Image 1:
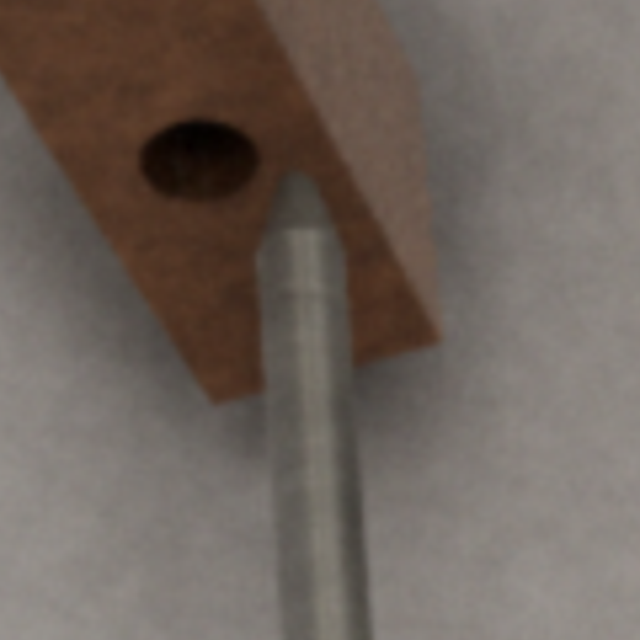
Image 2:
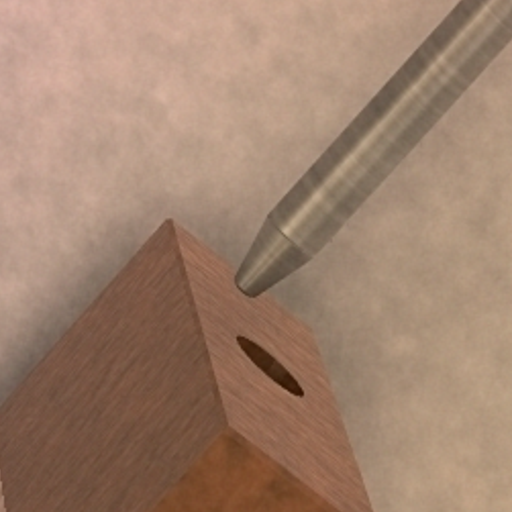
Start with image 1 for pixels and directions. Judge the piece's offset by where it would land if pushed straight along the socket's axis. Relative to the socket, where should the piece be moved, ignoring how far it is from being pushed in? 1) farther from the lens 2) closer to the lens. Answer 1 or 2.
1

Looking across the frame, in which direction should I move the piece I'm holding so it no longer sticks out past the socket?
To the left.

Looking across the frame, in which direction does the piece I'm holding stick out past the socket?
To the right.
